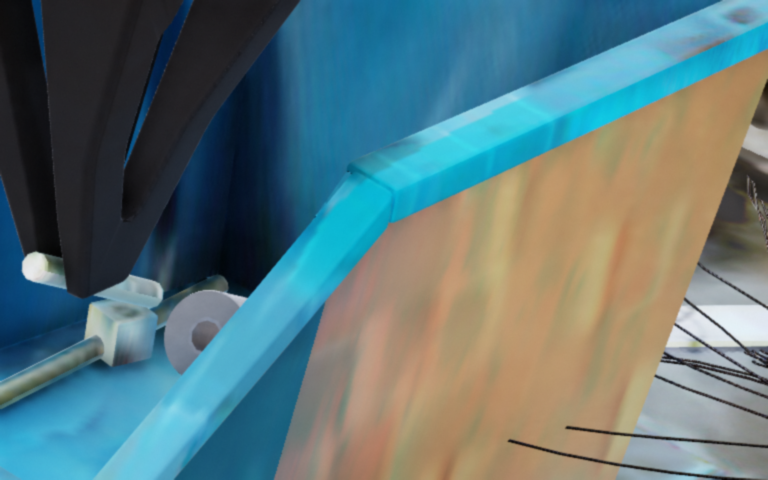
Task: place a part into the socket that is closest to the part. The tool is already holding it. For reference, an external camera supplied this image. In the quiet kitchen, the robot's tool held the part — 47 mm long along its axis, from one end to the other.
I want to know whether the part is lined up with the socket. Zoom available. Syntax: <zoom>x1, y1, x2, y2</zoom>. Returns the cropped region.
<zoom>80, 190, 300, 410</zoom>
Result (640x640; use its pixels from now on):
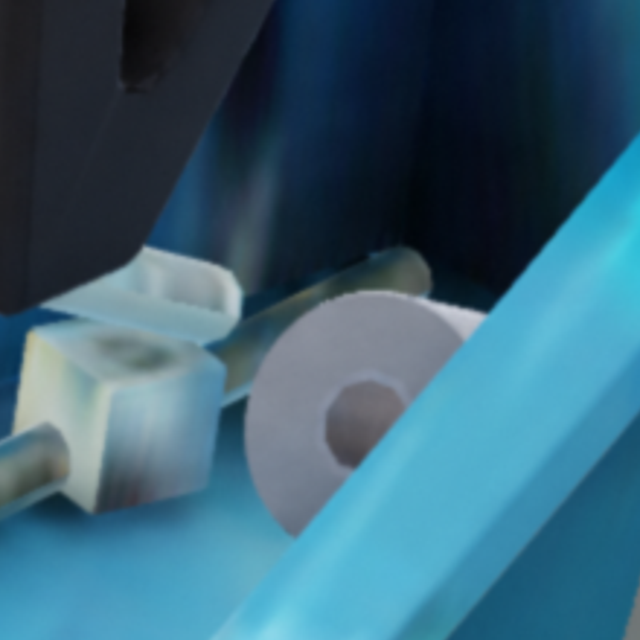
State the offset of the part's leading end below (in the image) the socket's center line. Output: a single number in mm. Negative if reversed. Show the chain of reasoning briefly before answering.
Leading end at [209, 304], socket at [366, 426]
Gap along the axis ≈ 33.7 mm
Pushed straight in, it lands at [422, 351]
Its miss has a component of 85.1 px up in the image
Scale that way ≈ 14.84 px/mm
Offset = 85.1 / 14.84 = 5.7 mm
So: -5.7
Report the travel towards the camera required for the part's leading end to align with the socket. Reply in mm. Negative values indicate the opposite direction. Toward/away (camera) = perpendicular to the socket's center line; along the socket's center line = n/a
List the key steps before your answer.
Leading end at [209, 304], socket at [366, 426]
Gap along the axis ≈ 33.7 mm
Pushed straight in, it lands at [422, 351]
Its miss has a component of 39.1 px towards the camera
Scale that way ≈ 13.5 px/mm
Offset = 39.1 / 13.5 = 2.9 mm
So: -2.9
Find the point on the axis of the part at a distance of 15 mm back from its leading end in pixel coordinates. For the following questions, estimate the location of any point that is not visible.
[105, 279]
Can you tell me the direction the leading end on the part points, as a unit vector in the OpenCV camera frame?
[0.36, 0.12, 0.93]
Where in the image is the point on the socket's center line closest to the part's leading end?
[150, 383]
